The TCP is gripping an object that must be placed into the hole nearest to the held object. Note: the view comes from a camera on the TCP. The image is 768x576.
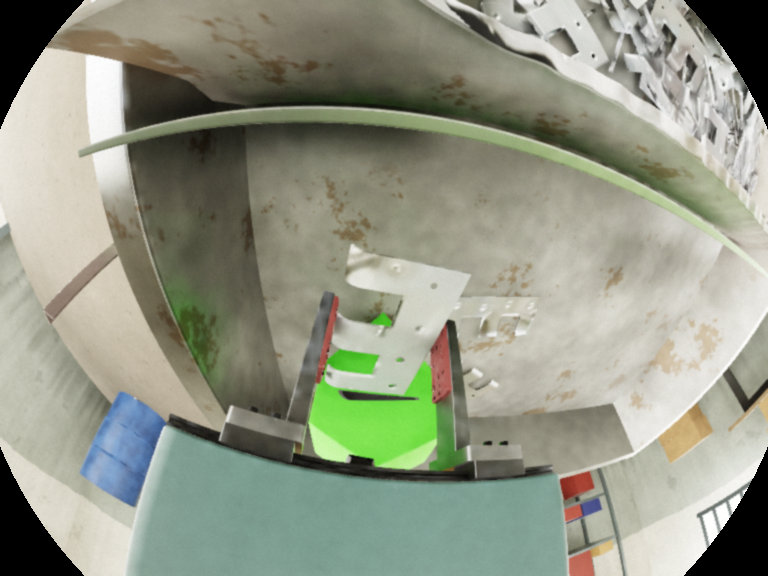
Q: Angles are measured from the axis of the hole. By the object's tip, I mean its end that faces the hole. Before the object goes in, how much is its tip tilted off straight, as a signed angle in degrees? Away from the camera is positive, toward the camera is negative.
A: +2°

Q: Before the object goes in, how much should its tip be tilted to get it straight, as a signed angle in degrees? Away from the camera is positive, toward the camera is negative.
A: -2°

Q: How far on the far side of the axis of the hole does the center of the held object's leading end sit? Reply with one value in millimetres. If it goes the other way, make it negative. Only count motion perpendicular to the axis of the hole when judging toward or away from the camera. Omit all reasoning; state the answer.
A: -11

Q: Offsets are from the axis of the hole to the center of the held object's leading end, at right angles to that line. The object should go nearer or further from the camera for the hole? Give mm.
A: Further, 11 mm.

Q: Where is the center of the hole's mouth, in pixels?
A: (378,398)

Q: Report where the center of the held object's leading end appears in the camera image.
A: (364,389)

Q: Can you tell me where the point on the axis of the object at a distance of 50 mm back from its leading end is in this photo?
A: (383,340)

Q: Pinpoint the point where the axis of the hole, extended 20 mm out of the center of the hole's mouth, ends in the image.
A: (381,383)

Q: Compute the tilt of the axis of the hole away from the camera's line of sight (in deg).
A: 32°

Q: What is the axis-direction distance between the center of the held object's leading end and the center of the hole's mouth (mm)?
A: 25 mm

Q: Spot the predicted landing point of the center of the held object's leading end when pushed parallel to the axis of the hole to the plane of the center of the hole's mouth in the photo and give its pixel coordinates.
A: (362,408)
